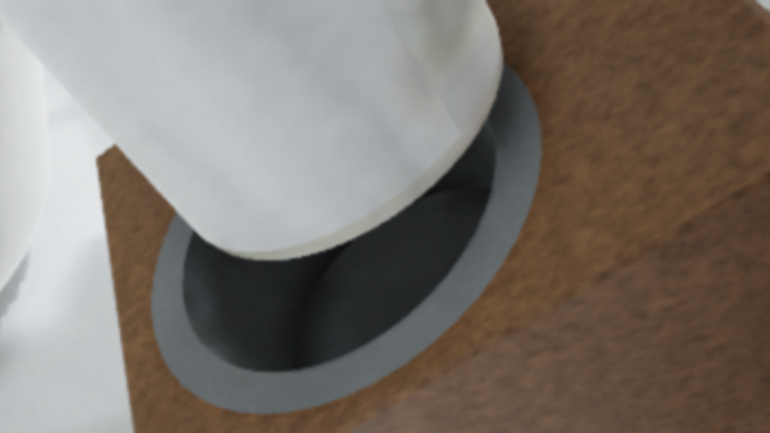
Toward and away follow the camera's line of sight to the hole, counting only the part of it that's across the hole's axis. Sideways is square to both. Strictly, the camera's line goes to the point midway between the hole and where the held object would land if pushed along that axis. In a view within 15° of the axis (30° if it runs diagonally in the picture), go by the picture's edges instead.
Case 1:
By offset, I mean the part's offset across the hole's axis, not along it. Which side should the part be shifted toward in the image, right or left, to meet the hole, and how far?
Left, 8.8 mm

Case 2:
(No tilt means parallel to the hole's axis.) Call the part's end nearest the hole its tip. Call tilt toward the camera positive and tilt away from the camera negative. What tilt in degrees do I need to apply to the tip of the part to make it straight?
-5°

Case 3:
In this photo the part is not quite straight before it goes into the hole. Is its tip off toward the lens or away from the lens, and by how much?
Toward the lens, 5°

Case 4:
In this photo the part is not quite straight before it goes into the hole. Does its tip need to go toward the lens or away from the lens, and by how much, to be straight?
Away from the lens, 5°

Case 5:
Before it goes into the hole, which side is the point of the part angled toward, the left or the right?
It's angled toward the left.

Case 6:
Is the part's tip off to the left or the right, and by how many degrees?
The left, 4°

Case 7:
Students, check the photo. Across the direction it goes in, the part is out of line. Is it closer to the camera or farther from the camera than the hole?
Farther
